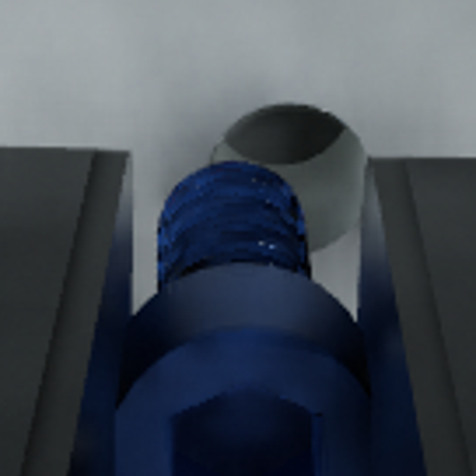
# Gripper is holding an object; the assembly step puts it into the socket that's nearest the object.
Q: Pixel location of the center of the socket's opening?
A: [289, 180]

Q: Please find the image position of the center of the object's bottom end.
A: [231, 225]

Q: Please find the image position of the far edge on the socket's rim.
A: [294, 255]

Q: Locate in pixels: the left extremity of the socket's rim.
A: [208, 187]

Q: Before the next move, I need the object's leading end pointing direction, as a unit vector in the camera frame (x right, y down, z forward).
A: [-0.10, -0.32, 0.94]

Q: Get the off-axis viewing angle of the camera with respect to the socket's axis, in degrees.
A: 21.3

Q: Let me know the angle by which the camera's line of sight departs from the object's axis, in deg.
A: 21.8

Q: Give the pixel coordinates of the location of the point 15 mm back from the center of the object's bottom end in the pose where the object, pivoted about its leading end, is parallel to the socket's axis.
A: [236, 339]

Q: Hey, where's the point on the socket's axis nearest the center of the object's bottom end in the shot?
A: [290, 195]

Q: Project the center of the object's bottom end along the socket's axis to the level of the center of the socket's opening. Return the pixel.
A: [230, 210]

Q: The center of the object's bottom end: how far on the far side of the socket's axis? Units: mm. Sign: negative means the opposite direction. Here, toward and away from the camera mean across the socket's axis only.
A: 1.5

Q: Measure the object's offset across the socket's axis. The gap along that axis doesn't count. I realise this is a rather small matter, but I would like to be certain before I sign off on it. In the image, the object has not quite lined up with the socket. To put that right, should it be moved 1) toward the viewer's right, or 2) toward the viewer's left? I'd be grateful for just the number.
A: 1

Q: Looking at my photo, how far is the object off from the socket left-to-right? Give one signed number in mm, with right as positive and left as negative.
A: -3.4 mm
